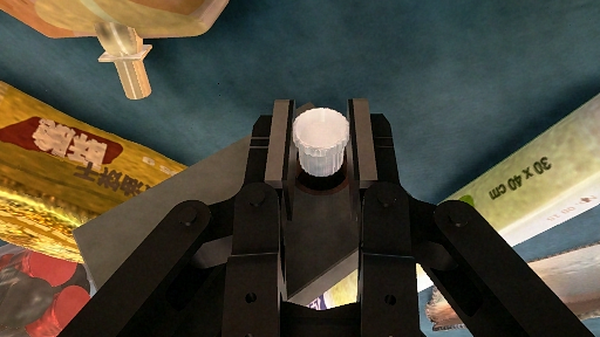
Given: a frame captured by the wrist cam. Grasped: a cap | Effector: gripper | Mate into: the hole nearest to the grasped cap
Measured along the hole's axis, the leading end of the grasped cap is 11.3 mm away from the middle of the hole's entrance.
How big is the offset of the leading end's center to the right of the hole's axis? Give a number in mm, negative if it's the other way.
0.1

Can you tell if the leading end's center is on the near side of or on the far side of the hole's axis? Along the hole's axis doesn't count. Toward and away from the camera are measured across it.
near side

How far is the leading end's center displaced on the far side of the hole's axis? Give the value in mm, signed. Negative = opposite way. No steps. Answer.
-4.9

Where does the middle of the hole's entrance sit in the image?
[321, 168]

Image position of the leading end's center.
[321, 160]

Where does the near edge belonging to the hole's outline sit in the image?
[321, 190]

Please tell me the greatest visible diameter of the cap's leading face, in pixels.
44

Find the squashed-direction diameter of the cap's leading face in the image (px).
34

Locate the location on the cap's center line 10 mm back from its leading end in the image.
[320, 142]

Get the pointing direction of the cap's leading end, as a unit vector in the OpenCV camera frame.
[0.05, 0.61, 0.79]

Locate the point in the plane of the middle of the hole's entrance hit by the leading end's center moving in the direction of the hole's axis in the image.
[321, 178]

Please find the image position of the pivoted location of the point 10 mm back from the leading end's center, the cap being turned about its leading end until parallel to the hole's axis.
[321, 142]
